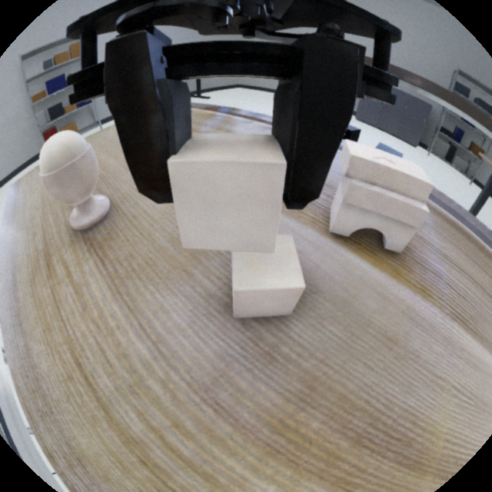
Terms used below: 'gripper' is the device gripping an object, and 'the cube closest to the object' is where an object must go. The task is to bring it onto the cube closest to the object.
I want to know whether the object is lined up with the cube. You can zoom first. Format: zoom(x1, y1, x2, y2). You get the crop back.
zoom(120, 100, 360, 340)
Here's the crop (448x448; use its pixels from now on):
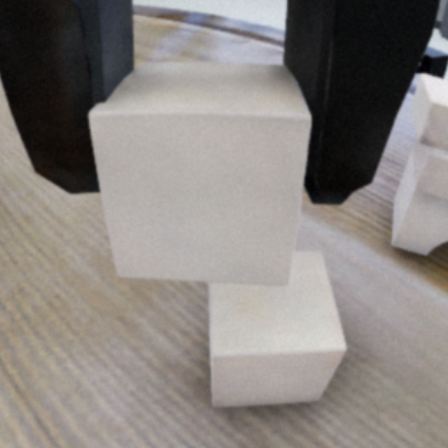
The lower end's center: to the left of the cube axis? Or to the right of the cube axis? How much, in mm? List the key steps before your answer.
Lower end at (208, 233), cube at (273, 296)
Gap along the axis ≈ 19.8 mm
Pushed straight on, it lands at (210, 295)
Its miss has a component of 63.1 px left
Scale that way ≈ 4.35 px/mm
Offset = 63.1 / 4.35 = 14.5 mm
Answer: Left, 14.5 mm
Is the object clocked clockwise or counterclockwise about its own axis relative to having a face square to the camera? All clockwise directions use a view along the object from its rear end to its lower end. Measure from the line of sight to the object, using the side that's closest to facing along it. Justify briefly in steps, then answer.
Across its lower end, its midline runs from (135, 230) to (284, 236)
Square to the camera, that would run from (134, 234) to (283, 232)
So it's rolled about 6° clockwise
Answer: Clockwise
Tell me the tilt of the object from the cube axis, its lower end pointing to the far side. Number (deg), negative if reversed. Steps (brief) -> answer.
If it were straight, the object would be seen about 46° from end-on
It's seen about 53° from end-on
Its rear end leans 53 - 46 = 7° to the far side, so its lower end points to the near side
Answer: -7
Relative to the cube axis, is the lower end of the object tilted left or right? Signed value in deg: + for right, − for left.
1
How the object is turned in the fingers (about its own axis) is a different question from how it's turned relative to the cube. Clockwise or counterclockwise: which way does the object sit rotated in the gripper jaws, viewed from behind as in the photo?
Clockwise
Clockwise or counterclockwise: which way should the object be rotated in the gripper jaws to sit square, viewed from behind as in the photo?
Counterclockwise
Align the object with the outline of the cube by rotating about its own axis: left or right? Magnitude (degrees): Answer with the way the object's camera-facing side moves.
Right, 6 degrees
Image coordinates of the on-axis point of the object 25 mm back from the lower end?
(207, 107)
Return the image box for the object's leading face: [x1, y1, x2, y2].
[116, 192, 288, 289]
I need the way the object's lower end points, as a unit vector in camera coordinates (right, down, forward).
[-0.03, 0.74, 0.67]
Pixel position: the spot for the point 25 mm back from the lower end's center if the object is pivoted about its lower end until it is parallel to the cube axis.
(207, 115)
